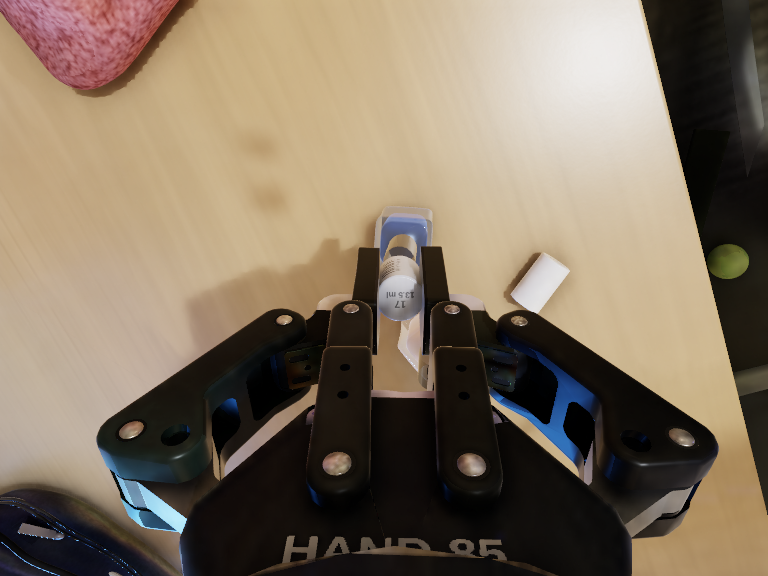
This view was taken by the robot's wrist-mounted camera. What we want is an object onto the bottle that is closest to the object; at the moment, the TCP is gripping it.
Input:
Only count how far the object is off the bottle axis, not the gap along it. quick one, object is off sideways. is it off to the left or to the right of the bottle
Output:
to the right

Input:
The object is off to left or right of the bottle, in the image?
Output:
Right

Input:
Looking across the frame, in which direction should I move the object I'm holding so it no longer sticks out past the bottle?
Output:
To the left.

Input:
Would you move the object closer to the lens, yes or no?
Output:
Yes

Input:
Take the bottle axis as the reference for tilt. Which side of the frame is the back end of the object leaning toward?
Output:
Right

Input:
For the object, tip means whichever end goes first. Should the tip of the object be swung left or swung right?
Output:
It should be swung right.
